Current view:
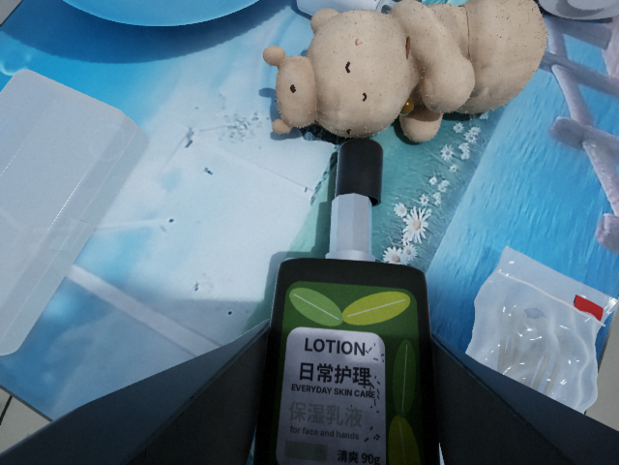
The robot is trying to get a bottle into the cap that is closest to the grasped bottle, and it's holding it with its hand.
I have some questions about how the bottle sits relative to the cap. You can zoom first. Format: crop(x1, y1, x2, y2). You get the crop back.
crop(270, 150, 450, 330)
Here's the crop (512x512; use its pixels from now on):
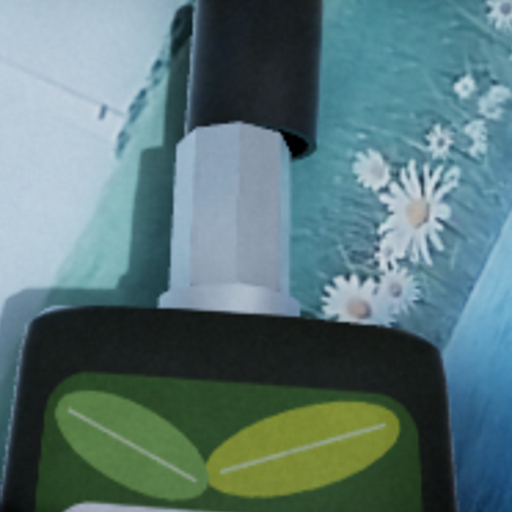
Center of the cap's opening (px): (250, 145)
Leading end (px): (233, 148)
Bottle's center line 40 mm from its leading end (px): (224, 421)

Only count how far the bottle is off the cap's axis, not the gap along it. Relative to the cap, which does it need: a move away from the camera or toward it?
away
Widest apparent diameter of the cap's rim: 114 px
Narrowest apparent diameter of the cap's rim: 36 px
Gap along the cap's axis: 4.0 mm

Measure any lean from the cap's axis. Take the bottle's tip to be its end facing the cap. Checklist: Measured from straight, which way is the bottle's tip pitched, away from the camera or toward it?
The tip is pitched 8° away from the camera.

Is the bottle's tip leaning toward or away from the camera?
It's leaning away from the camera.
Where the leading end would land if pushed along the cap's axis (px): (234, 122)
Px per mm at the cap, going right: 6.3
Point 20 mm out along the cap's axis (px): (243, 267)
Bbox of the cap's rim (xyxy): [194, 126, 307, 162]

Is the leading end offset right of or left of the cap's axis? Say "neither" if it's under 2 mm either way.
Left

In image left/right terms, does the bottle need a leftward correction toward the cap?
No
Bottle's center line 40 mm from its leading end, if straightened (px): (215, 423)

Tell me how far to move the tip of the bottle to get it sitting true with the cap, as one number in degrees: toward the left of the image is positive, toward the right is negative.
-2°

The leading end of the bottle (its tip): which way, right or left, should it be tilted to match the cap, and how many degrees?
Right, 2°
